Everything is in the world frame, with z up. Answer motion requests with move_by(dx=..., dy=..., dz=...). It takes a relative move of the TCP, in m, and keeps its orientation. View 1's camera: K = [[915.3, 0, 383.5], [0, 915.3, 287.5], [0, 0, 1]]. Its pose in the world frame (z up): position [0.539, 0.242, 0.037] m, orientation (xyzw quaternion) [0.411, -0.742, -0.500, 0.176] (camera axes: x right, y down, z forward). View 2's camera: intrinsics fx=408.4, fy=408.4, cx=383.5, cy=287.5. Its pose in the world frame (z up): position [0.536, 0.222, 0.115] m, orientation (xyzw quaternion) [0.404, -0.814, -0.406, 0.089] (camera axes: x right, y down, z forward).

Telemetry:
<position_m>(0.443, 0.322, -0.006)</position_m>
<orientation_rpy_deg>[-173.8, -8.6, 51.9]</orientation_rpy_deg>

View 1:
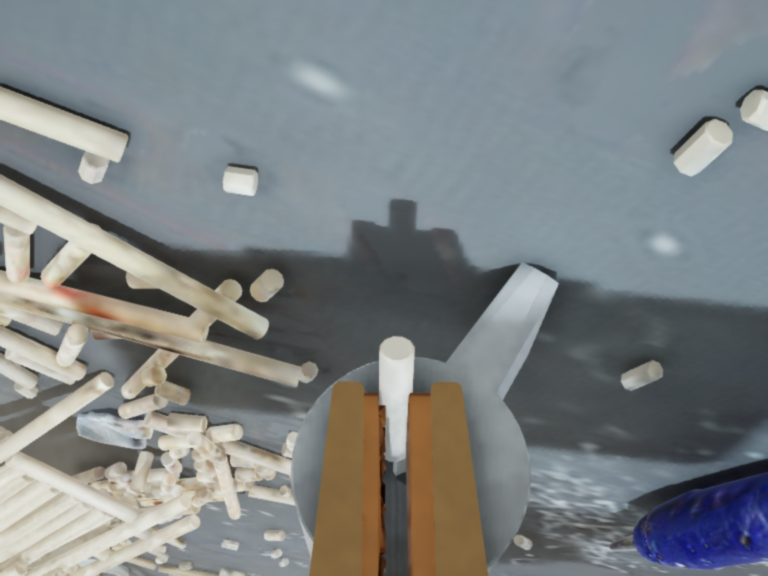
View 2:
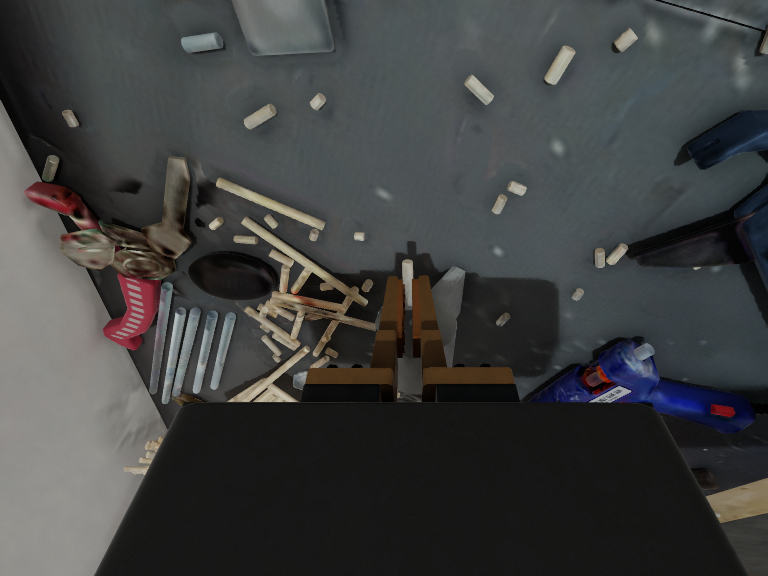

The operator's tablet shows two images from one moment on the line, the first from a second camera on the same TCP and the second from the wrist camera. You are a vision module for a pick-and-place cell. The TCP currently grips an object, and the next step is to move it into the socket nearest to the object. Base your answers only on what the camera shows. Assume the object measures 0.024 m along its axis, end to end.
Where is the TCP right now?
(0.443, 0.322, -0.006)
